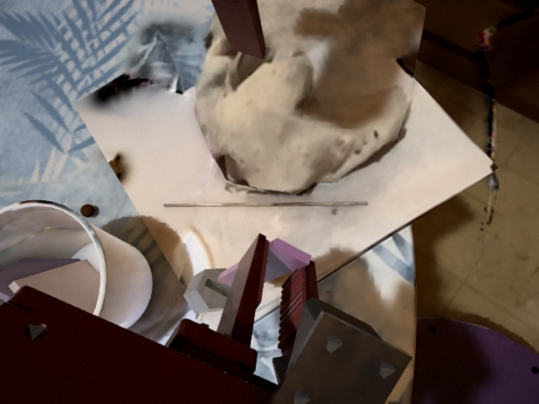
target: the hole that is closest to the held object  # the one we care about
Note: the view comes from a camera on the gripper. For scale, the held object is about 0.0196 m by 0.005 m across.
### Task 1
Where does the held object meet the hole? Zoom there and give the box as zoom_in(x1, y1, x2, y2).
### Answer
zoom_in(180, 230, 280, 330)
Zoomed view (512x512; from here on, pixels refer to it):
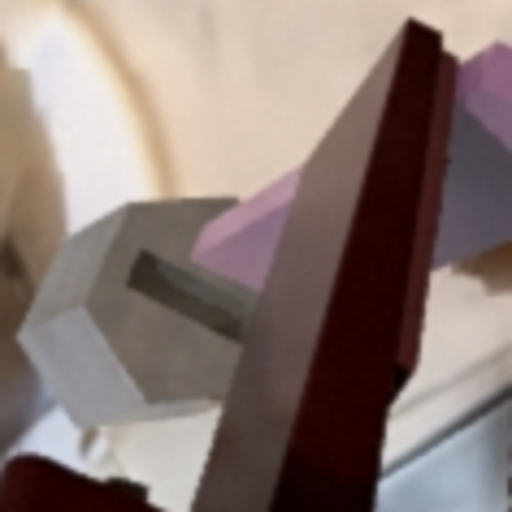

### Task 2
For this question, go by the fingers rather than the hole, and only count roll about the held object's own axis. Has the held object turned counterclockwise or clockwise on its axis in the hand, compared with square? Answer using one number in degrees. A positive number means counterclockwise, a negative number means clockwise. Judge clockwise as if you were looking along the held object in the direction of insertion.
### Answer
1.1

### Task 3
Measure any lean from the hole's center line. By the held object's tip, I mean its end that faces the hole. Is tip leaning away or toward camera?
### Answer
away

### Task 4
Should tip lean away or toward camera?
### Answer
toward

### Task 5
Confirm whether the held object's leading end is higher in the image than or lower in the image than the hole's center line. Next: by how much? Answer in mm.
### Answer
0.5 mm lower
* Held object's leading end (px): (260, 272)
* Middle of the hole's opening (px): (193, 297)
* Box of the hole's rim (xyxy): [124, 247, 261, 347]
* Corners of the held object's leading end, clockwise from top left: (203, 226), (330, 285), (317, 319), (189, 259)
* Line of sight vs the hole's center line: 21.9°
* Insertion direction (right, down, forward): [-0.46, 0.34, 0.82]
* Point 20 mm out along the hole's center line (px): (242, 276)
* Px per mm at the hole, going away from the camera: 6.3
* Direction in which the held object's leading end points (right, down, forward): [-0.38, 0.33, 0.87]
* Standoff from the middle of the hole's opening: 30.8 mm
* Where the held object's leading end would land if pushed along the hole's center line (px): (183, 306)
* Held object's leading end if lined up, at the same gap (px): (271, 263)
